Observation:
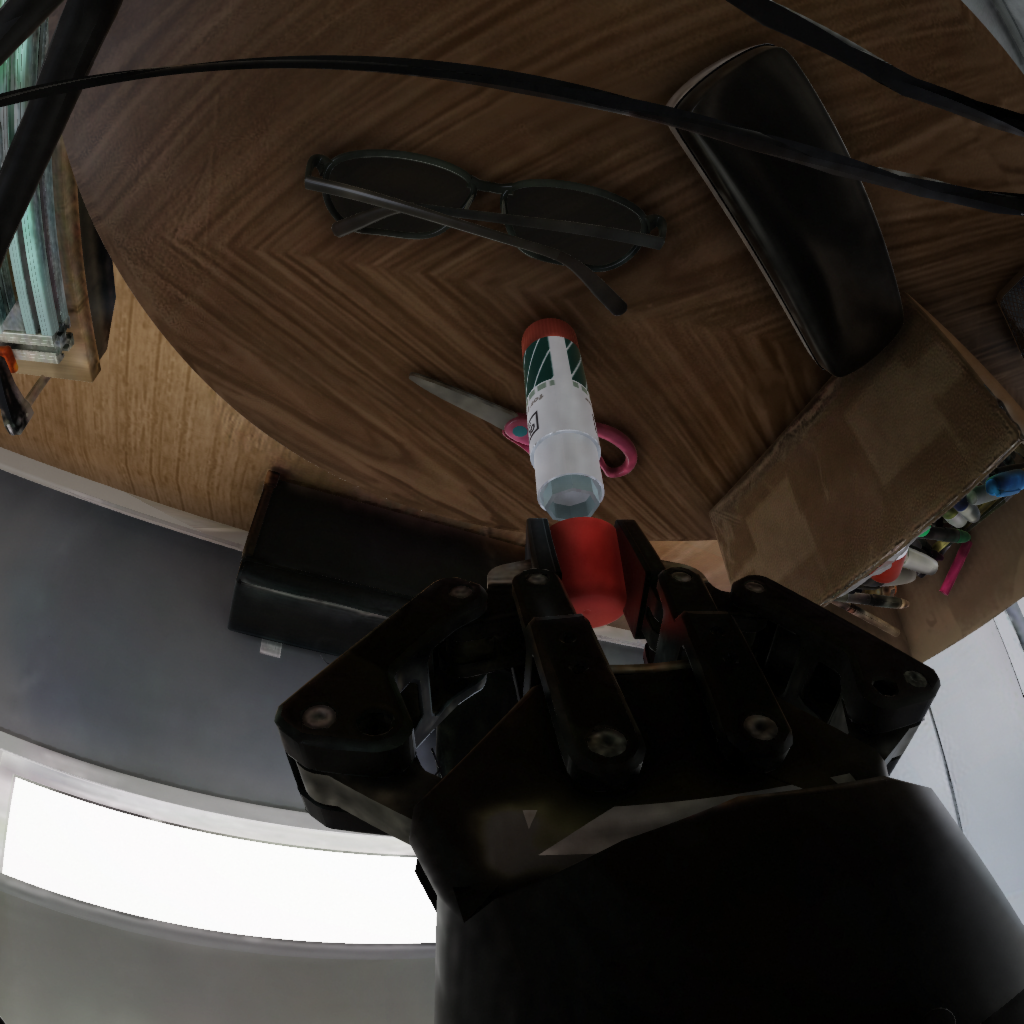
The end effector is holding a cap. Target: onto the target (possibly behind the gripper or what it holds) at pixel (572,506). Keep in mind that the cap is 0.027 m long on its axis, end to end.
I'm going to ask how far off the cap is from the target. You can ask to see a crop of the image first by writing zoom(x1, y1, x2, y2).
zoom(450, 420, 680, 650)
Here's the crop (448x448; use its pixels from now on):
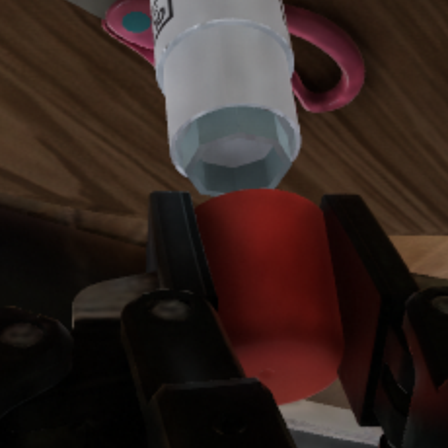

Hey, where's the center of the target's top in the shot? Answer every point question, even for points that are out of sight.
[238, 167]

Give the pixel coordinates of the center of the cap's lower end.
[250, 235]

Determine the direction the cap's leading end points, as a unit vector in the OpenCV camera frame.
[-0.03, -0.78, 0.63]

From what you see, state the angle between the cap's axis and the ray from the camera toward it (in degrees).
55 deg

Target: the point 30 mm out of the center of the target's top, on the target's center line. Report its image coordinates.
[256, 315]

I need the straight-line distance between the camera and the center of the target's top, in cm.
18.1 cm

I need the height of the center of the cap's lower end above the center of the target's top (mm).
13 mm

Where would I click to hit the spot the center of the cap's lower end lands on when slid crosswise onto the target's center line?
[245, 227]

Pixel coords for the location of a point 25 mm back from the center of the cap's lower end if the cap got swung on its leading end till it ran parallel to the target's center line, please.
[265, 366]

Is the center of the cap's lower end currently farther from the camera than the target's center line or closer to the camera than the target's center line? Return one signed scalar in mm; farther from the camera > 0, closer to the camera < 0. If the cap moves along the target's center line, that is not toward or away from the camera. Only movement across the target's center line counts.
3

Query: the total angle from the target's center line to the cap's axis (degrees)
0 deg
